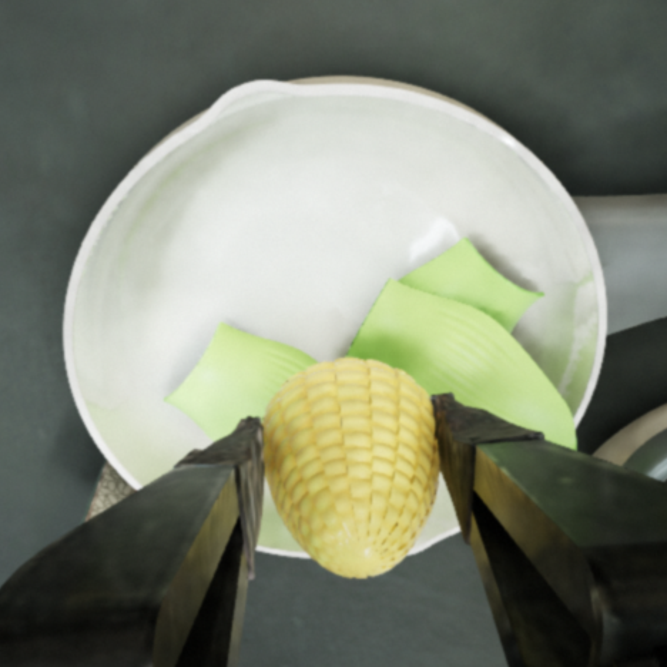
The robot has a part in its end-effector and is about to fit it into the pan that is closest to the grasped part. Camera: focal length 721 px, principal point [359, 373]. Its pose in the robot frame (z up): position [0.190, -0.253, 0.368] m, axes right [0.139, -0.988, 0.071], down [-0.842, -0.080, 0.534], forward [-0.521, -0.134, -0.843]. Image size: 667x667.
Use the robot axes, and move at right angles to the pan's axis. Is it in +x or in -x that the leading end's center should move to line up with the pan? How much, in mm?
+x, 11.1 mm
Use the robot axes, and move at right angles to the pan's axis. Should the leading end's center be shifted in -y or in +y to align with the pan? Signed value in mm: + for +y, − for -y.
3.1
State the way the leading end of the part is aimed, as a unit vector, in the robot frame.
[0.00, 0.00, -1.00]
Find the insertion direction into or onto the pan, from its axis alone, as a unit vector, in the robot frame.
[0.00, 0.00, -1.00]
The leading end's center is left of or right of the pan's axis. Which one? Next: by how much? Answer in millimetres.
Right, 0.7 mm
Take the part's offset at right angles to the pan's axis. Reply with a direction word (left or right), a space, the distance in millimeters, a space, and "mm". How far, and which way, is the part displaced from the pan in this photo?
right 0.7 mm
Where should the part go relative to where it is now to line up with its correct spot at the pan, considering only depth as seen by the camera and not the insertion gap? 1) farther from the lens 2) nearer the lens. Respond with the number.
2
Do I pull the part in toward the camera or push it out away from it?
Pull it in toward the camera, 11.5 mm.
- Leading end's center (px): [350, 429]
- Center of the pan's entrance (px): [340, 369]
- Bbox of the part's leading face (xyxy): [261, 355, 436, 495]
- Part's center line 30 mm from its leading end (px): [359, 527]
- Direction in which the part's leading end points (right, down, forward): [-0.07, -0.54, 0.84]
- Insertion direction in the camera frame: [-0.07, -0.53, 0.84]
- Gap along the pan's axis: 6.5 mm
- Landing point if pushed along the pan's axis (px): [348, 412]
